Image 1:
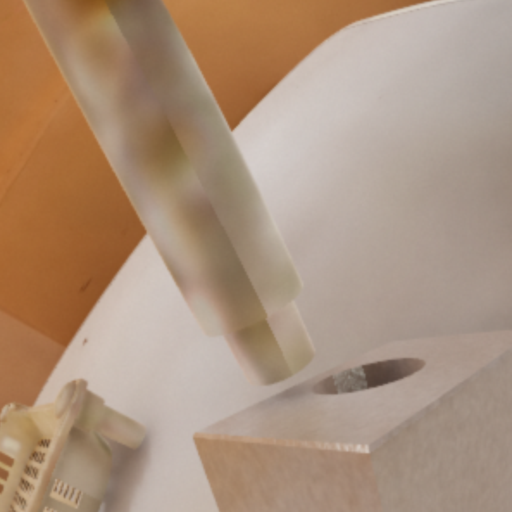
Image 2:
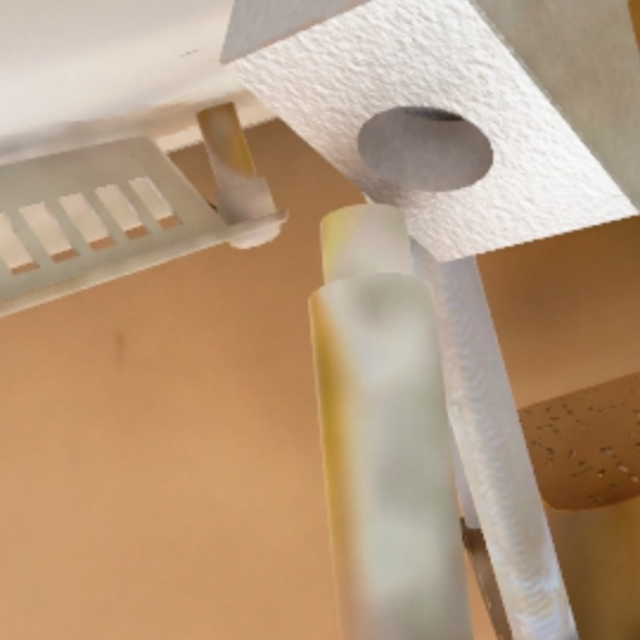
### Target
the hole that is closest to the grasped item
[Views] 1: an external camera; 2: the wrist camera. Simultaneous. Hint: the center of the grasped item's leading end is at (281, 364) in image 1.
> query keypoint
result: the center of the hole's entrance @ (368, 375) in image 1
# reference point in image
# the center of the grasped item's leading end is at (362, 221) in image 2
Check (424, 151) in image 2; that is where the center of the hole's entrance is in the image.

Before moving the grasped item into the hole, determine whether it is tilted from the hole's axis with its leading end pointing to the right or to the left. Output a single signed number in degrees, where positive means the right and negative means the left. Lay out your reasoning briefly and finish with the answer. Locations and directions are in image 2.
Leading end at (362, 221)
50 mm back along its center line: (396, 543)
If it were straight, that would be at (305, 529)
The difference has a component of 92.6 px to the right
At about 7.02 px/mm, that's 92.6 / 7.02 = 13.2 mm
Its tail end leans asin(13.2 / 50) = 15° that way, so its leading end points to the left
Answer: -15
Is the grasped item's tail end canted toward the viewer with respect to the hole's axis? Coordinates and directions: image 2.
No
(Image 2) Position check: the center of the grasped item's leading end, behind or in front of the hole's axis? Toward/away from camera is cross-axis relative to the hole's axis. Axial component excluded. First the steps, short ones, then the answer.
Image 2: leading end at (362, 221), hole at (424, 151)
Image 1: leading end at (281, 364), hole at (368, 375)
Let g be the gap along the axis, d the offset away from image 2's camera, and s the offset to the right in image 2
s ≈ -7.2 mm
In image 2 it looks 11.8 mm out along the axis: 0.81 g + 0.59 d + 0.02 s = 11.8
In image 1 it looks -14.7 mm across the axis (right is positive): -0.99 d + 0.11 s = -14.7
Solving: g = 4.5 mm, d = 14.0 mm
Answer: Behind
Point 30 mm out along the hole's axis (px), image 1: (319, 200)
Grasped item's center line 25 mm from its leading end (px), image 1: (218, 240)
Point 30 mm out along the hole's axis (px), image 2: (393, 336)
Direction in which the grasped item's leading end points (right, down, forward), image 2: [-0.10, -0.98, 0.17]
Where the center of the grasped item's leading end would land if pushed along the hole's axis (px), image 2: (367, 196)
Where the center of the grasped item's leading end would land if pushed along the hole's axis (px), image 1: (288, 388)
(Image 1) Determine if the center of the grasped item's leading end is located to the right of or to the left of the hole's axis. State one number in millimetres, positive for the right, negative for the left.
-14.1
